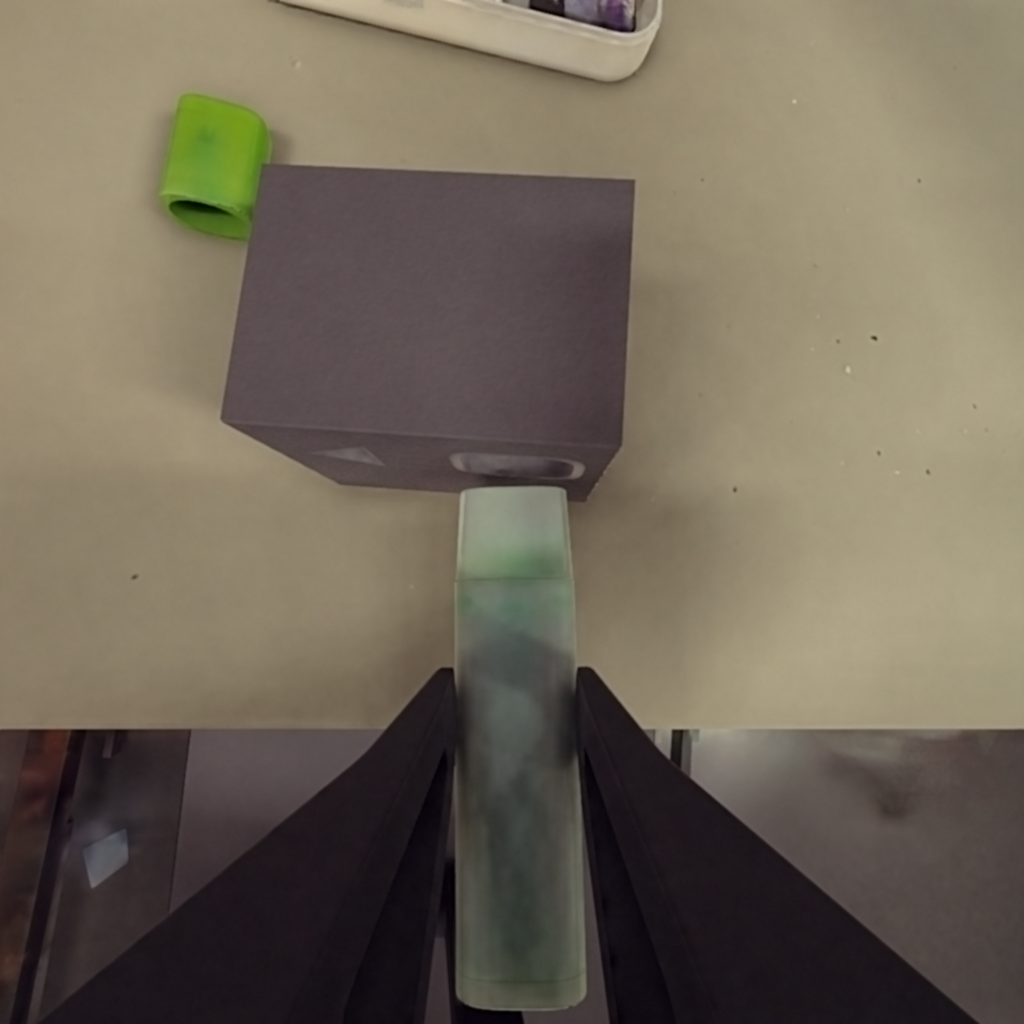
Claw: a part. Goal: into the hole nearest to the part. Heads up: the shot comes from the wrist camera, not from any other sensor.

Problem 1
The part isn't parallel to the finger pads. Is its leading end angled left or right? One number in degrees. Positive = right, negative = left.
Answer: 0

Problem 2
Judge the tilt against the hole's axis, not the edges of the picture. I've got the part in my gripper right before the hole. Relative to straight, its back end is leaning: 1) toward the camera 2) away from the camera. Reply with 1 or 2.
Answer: 1

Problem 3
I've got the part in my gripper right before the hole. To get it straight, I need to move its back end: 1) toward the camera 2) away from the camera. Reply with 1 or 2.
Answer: 2

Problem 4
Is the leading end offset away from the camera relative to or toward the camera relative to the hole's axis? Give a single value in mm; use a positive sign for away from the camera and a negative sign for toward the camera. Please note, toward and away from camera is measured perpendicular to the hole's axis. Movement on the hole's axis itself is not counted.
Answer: -2

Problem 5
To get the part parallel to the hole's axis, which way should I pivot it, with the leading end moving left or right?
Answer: Right

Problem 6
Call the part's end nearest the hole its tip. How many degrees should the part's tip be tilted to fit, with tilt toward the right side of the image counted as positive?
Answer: 5°

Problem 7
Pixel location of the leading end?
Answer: (513, 495)

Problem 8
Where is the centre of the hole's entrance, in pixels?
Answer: (517, 467)

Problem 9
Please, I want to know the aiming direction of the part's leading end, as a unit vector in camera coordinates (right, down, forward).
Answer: [-0.02, -0.98, 0.20]

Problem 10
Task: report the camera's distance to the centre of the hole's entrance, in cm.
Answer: 12.5 cm

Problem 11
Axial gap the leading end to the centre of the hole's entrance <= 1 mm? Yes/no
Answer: No

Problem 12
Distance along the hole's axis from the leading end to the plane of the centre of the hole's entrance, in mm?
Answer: 7 mm

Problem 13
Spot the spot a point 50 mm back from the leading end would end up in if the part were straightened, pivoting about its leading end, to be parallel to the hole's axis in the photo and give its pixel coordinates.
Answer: (495, 716)

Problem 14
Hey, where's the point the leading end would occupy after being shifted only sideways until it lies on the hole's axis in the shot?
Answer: (514, 496)

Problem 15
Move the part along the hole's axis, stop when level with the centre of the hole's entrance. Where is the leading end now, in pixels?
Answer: (515, 464)

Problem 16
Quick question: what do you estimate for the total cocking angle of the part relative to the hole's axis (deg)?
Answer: 7 degrees
